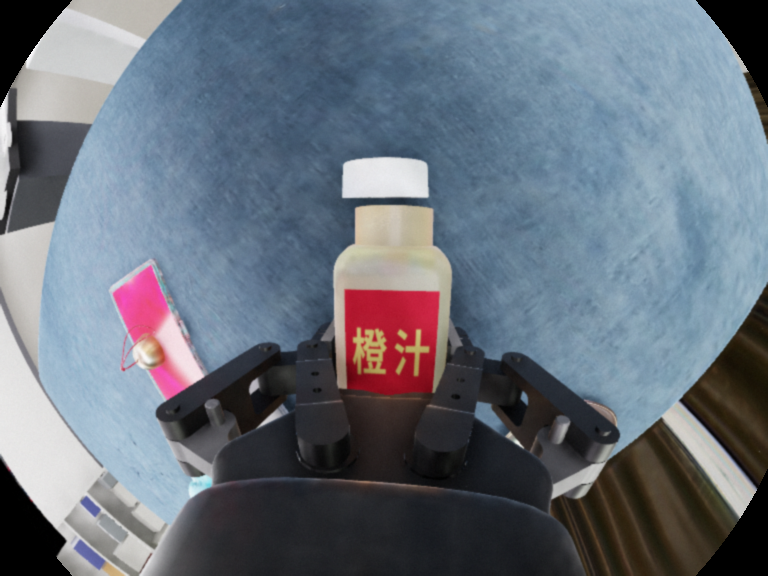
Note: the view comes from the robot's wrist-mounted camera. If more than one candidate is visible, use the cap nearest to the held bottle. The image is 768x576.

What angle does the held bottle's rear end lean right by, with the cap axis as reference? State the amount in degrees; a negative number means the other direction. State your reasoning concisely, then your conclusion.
Leading end at (394, 208)
50 mm back along its center line: (392, 316)
If it were straight, that would be at (394, 312)
The difference has a component of 2.0 px left
At about 2.08 px/mm, that's 2.0 / 2.08 = 1.0 mm
Its rear end leans asin(1.0 / 50) = 1° that way, so its leading end points right
So: -1
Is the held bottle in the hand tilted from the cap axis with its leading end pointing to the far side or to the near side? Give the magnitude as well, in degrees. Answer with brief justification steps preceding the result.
Leading end at (394, 208)
50 mm back along its center line: (392, 316)
If it were straight, that would be at (394, 312)
The difference has a component of 4.8 px to the near side
At about 0.8 px/mm, that's 4.8 / 0.8 = 6.0 mm
Its rear end leans asin(6.0 / 50) = 7° that way, so its leading end points to the far side
So: Far side, 7°
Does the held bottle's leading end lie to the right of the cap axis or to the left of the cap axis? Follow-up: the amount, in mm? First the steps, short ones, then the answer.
Leading end at (394, 208), cap at (385, 197)
Gap along the axis ≈ 5.4 mm
Pushed straight in, it lands at (394, 196)
Its miss has a component of 8.8 px right
Scale that way ≈ 2.2 px/mm
Offset = 8.8 / 2.2 = 4.0 mm
So: Right, 4.0 mm
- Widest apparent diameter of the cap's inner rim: 77 px
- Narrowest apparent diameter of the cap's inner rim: 1 px
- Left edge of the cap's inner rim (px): (347, 197)
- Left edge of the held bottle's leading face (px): (355, 208)
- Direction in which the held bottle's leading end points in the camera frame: [0.01, -0.98, -0.18]
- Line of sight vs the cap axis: 90°
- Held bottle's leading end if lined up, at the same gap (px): (385, 208)
